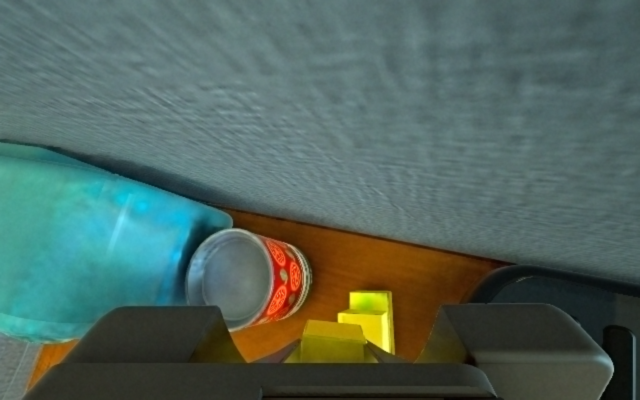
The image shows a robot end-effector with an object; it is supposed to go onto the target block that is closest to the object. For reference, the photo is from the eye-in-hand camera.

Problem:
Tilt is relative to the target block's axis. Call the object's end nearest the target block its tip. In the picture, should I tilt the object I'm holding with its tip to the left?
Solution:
No
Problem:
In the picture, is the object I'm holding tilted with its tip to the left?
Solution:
Yes
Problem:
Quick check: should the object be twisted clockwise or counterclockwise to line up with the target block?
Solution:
counterclockwise
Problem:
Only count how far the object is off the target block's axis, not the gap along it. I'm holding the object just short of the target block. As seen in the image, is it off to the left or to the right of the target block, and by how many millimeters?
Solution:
To the left, 9.9 mm
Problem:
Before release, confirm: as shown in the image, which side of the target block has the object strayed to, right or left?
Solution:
Left
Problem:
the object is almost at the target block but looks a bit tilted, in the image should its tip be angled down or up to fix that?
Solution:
its tip should be angled down.
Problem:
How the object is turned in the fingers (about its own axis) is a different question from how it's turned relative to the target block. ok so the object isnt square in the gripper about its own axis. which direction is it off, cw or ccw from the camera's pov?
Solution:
cw
